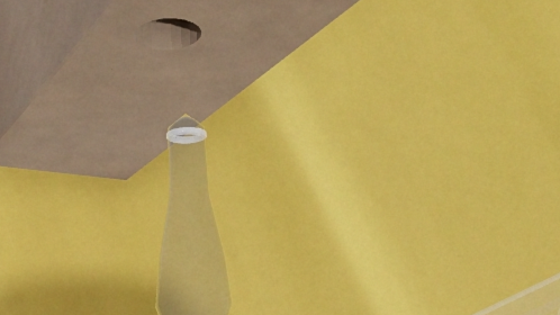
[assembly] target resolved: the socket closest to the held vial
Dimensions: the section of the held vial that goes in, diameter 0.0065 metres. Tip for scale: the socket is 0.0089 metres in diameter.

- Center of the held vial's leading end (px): (185, 113)
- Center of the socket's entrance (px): (167, 34)
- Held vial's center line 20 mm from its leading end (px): (192, 265)
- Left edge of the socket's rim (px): (133, 36)
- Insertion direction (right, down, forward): [-0.06, -0.94, 0.33]
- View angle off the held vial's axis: 71 deg
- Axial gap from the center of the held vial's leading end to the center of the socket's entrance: 9.7 mm
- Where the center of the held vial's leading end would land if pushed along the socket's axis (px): (181, 46)
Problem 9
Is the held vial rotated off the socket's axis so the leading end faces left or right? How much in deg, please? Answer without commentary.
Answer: Right, 1 deg
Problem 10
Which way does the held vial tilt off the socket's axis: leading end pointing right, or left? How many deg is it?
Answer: Right, 1 deg
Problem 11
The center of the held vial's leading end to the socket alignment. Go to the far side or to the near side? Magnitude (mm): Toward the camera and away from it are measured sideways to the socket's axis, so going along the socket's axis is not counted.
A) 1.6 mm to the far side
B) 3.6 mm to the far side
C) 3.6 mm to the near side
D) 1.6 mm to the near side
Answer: C
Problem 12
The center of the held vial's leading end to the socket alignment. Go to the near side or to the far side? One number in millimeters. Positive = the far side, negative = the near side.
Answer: -3.6
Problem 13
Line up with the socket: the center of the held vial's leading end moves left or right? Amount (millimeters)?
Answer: Left, 1.7 mm
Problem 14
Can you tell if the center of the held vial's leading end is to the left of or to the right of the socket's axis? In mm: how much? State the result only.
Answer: Right, 1.7 mm
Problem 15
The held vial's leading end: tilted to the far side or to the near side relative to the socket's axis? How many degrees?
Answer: Near side, 4 deg
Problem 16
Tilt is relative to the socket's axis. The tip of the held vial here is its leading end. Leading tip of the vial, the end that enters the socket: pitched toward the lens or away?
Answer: Toward the lens
